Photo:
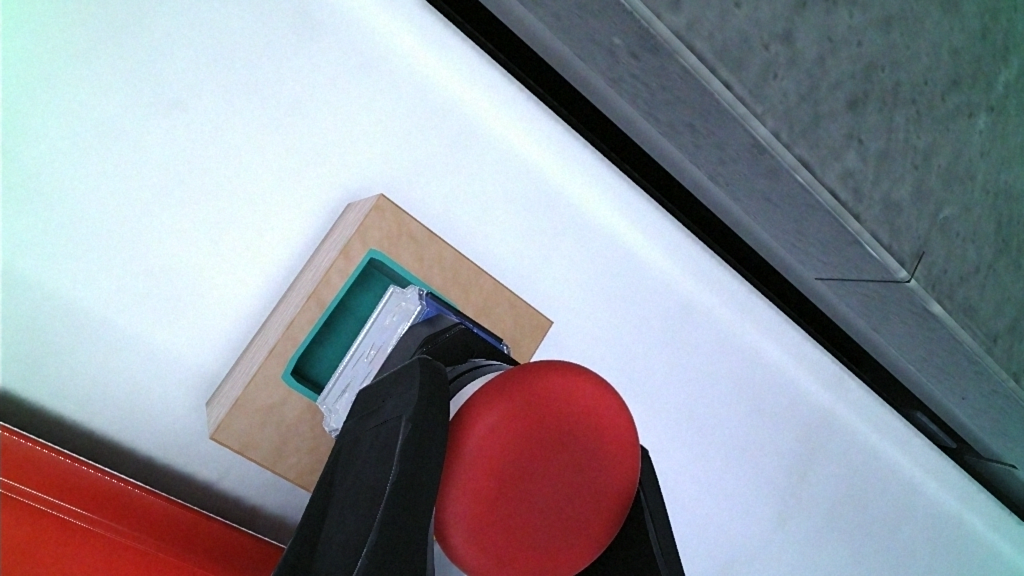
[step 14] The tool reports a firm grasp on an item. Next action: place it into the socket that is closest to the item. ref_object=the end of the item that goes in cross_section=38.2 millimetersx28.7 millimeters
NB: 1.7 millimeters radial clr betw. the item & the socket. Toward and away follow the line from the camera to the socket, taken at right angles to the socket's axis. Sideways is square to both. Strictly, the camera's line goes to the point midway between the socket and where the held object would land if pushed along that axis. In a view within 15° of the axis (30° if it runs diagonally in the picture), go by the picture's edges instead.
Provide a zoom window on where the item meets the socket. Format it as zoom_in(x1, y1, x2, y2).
zoom_in(90, 80, 570, 560)
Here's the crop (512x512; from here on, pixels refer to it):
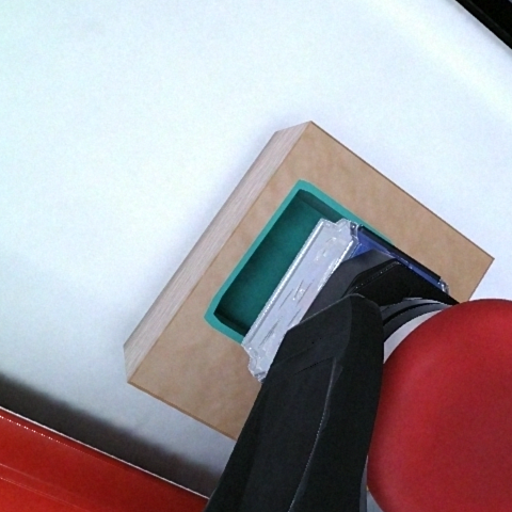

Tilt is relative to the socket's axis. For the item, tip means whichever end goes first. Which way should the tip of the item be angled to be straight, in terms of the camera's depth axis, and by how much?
Away from the camera, 6°

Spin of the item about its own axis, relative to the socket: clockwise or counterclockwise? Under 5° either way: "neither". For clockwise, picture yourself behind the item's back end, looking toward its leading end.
neither

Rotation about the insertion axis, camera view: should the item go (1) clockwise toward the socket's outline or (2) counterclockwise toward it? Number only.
1

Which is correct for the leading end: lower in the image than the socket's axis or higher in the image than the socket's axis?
Lower

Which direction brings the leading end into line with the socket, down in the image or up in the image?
Up

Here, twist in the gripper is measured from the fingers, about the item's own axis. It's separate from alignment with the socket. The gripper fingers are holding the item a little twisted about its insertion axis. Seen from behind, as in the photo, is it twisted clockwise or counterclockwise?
Clockwise

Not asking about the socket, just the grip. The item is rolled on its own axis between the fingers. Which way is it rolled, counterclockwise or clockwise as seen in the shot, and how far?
Clockwise, 6°
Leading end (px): (331, 308)
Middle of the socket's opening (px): (304, 281)
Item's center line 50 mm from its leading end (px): (423, 380)
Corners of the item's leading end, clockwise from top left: (321, 217), (413, 276), (340, 396), (239, 344)
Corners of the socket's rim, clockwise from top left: (299, 184), (391, 249), (309, 375), (208, 315)
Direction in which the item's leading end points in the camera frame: [-0.46, -0.15, 0.88]
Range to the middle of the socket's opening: 21.1 cm
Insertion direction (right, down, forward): [-0.41, -0.04, 0.91]
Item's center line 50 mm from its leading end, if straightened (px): (409, 352)
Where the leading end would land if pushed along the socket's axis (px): (297, 290)
